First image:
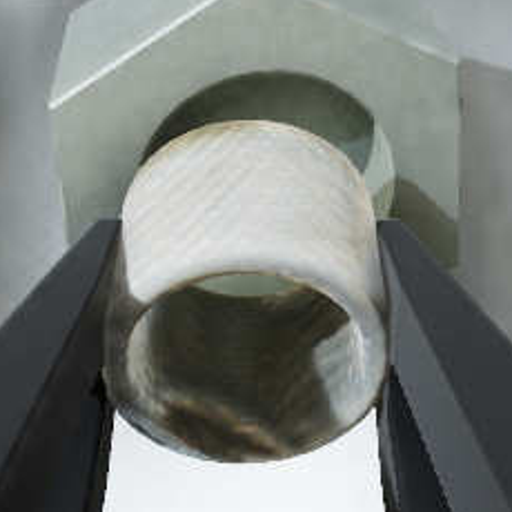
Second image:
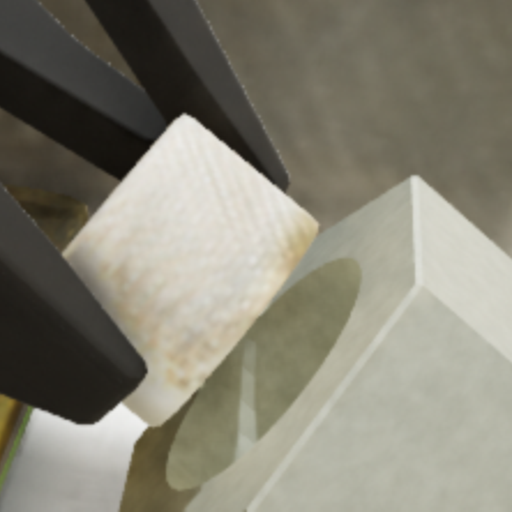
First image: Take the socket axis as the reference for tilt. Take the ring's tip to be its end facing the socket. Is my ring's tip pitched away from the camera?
No.
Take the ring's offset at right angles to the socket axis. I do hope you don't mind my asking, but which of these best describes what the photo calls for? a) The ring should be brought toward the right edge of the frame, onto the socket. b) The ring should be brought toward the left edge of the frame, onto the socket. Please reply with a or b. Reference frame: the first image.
a
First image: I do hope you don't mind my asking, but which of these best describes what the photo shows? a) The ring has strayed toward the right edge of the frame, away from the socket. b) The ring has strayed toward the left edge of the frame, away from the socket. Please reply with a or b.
b
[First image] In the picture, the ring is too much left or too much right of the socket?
Too much left
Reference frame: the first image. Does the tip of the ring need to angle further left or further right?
Further left
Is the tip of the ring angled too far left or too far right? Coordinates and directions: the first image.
Too far right
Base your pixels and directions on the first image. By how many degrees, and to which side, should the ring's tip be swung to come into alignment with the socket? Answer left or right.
7 degrees, left
